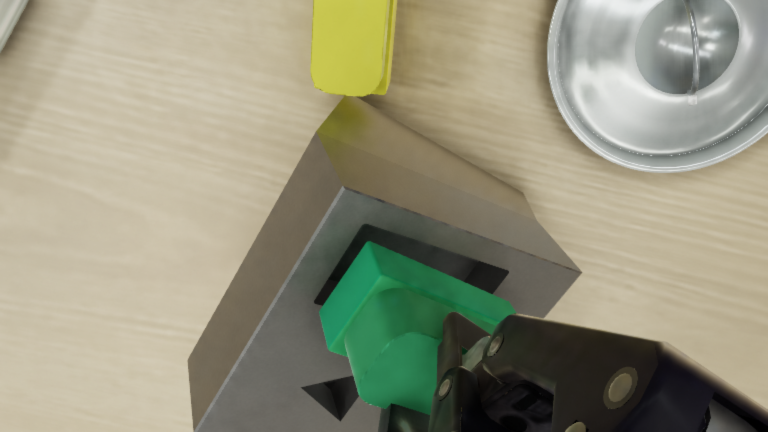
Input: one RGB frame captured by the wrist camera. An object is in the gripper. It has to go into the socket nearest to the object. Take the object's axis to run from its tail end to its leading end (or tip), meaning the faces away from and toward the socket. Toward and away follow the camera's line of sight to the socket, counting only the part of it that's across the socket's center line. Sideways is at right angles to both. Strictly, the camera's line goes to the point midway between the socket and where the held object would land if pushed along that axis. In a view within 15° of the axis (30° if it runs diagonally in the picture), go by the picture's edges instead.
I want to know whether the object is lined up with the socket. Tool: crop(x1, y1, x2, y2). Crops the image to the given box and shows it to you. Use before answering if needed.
crop(220, 80, 570, 430)
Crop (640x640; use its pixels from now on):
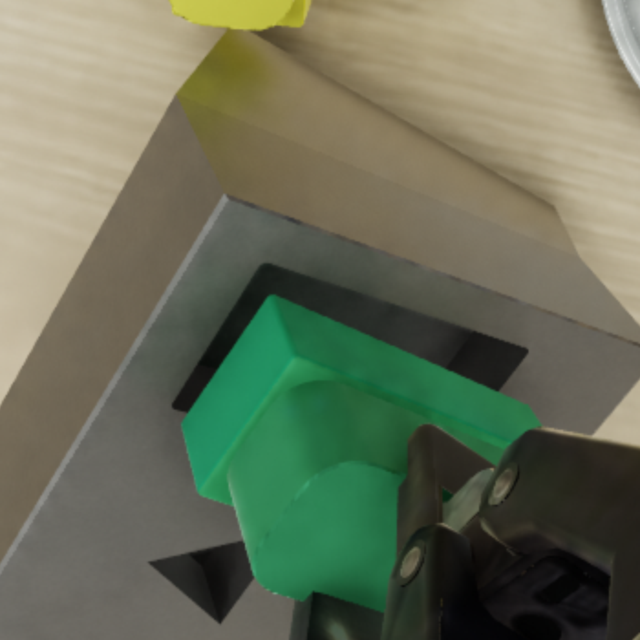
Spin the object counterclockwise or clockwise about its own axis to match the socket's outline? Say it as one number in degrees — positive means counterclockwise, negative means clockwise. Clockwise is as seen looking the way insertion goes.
3
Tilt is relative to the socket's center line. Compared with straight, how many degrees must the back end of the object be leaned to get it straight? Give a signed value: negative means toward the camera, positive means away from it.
+6°
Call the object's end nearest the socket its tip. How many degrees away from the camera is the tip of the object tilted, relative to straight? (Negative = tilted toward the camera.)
6°
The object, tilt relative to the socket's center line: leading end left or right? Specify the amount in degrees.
Right, 2°
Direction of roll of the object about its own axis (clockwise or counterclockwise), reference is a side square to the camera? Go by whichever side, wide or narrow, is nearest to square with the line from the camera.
Counterclockwise
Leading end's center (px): (363, 416)
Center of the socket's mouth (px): (359, 377)
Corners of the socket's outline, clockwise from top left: (263, 260), (531, 349), (436, 471), (168, 408)
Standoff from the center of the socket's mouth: 10 mm
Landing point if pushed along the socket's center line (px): (345, 382)
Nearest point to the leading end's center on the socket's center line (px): (376, 410)
